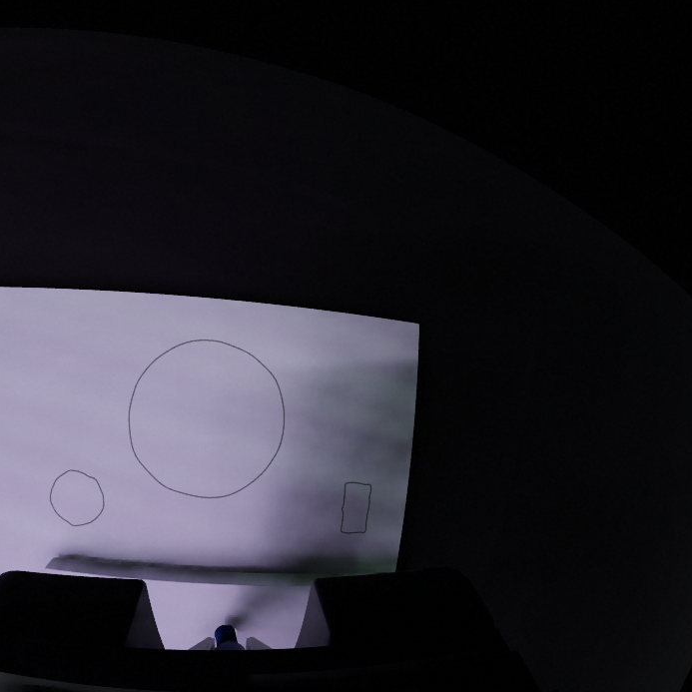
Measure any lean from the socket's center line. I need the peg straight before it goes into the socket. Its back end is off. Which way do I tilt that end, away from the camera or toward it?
Away from the camera.
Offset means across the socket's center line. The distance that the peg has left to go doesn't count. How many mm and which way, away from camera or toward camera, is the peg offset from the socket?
3.3 mm toward the camera.
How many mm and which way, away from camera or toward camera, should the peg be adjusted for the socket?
3.3 mm away from the camera.
